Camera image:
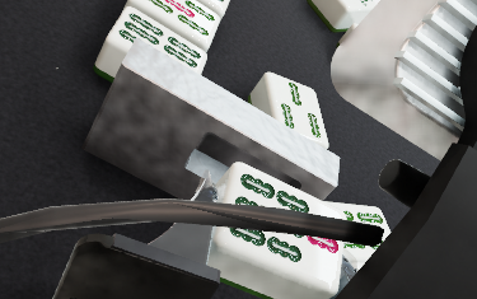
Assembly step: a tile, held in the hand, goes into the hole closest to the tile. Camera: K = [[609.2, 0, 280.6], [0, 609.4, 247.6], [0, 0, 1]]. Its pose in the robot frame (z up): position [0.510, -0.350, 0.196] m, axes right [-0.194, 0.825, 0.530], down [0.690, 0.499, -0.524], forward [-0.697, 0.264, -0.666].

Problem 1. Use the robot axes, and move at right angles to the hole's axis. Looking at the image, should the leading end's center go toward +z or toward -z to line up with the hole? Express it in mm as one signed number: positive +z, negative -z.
-29.7
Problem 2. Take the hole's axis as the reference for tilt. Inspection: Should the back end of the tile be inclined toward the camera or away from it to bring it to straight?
The back end should be inclined 11° toward the camera.
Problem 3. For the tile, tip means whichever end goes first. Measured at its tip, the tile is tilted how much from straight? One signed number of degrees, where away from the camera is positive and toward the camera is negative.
-11°
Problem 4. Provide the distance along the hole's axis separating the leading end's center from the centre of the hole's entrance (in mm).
37.0 mm
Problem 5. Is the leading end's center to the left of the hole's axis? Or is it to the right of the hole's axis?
right
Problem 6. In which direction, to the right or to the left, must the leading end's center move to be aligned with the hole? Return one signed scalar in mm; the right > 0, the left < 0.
-15.3
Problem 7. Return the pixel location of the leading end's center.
x=279, y=199
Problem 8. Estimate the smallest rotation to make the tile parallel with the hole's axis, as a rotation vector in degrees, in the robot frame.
[1, -10, -4]
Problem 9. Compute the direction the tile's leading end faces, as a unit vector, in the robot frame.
[-0.97, -0.15, 0.17]
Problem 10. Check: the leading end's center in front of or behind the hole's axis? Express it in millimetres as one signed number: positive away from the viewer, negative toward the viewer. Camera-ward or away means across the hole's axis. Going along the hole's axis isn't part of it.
-25.9
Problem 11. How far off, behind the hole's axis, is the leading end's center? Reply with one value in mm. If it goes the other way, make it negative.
-25.9
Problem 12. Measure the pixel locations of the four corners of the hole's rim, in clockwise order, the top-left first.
x=207, y=129, x=304, y=184, x=275, y=216, x=182, y=166
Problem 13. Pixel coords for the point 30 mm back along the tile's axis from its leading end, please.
x=264, y=274
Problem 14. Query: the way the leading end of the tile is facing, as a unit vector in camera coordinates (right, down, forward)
[0.15, -0.84, 0.52]
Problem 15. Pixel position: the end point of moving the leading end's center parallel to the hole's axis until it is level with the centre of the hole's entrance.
x=291, y=135
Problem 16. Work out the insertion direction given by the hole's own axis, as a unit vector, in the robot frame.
[-1.00, -0.08, 0.00]
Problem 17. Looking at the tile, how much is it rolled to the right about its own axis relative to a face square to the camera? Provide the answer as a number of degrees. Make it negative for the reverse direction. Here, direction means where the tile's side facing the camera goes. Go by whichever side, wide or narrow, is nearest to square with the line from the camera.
23
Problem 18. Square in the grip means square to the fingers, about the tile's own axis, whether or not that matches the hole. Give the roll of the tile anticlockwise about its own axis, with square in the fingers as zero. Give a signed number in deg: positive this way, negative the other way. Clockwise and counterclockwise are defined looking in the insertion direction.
1
